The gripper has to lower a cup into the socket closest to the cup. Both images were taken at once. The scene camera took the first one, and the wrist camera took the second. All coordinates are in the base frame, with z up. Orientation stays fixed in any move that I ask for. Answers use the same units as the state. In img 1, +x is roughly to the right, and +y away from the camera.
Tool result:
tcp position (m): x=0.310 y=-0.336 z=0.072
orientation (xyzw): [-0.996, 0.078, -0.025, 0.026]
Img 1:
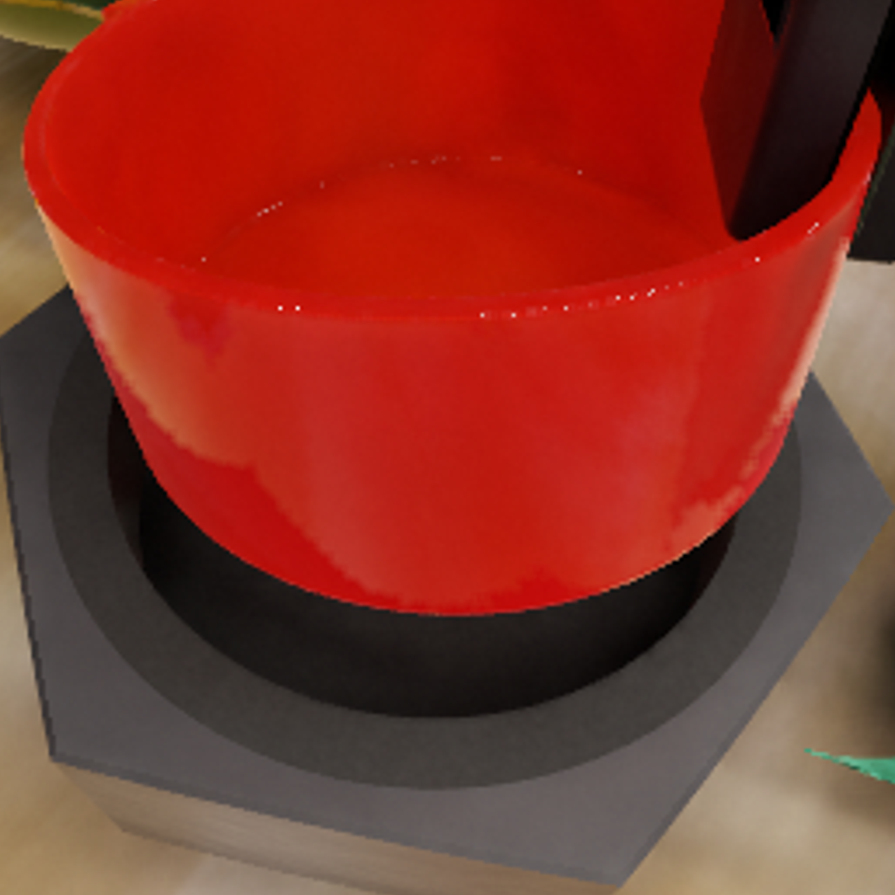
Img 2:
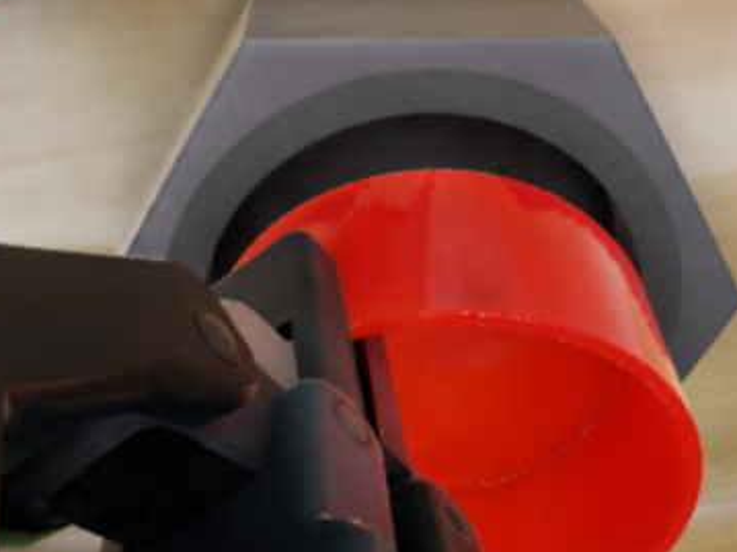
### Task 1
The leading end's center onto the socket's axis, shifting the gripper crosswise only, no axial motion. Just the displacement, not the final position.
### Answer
x=-0.003 y=0.002 z=0.000
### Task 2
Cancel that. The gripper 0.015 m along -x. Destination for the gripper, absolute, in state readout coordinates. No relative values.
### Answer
x=0.295 y=-0.336 z=0.072
